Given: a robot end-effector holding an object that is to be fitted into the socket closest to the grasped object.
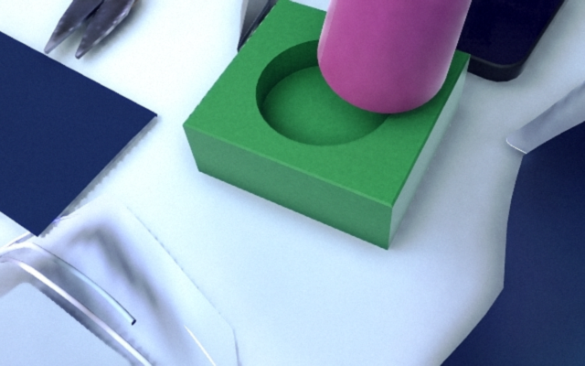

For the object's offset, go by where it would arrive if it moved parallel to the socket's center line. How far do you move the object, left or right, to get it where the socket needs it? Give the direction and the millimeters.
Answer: 17.3 mm left

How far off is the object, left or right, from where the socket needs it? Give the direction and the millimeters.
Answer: 17.3 mm right

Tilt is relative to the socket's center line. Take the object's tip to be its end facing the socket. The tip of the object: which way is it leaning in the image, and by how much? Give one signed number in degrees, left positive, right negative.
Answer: 7°

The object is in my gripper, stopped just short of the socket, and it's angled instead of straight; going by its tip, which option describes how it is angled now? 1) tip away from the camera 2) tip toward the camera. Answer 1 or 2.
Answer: 1

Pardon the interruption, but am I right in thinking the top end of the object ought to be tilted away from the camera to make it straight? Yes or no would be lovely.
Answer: Yes

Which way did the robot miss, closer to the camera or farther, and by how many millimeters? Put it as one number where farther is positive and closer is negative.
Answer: +5.5 mm
